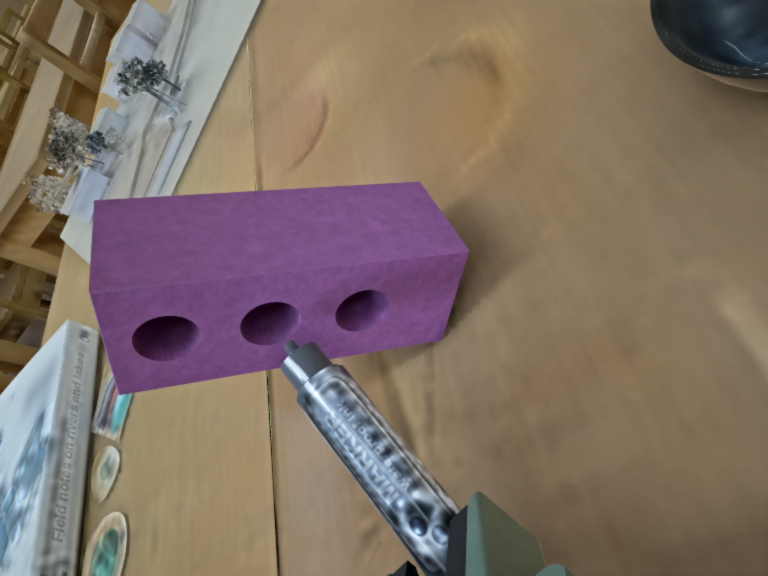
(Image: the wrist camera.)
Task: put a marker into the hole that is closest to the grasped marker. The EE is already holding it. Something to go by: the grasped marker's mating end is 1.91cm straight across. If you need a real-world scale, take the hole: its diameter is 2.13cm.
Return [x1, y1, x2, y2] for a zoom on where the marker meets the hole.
[170, 240, 470, 540]
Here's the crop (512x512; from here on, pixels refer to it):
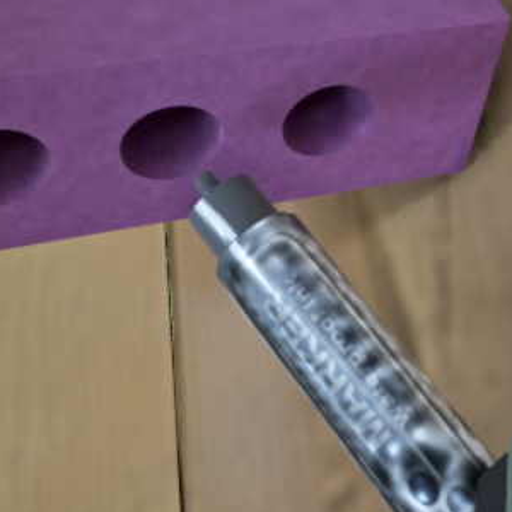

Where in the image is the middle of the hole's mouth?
[172, 144]

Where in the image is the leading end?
[198, 173]

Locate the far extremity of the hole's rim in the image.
[181, 176]

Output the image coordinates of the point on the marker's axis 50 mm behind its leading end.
[356, 374]

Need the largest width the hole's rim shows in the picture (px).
105 px

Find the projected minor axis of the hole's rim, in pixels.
71 px

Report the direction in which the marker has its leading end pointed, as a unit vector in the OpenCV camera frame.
[-0.63, -0.69, 0.36]

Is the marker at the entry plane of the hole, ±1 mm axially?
no

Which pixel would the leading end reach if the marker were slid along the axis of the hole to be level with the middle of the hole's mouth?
[188, 137]

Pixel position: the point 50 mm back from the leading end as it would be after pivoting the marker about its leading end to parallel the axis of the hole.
[263, 395]

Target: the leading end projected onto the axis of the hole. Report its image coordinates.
[182, 180]

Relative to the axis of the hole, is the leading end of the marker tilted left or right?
left

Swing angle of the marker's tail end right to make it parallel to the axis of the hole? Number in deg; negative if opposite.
-20

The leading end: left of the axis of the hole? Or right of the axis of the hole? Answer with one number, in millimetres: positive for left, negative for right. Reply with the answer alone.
-3.5

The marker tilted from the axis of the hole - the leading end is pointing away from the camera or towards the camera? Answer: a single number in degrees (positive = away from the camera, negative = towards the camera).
-16

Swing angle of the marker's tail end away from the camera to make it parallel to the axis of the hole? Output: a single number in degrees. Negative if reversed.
-16
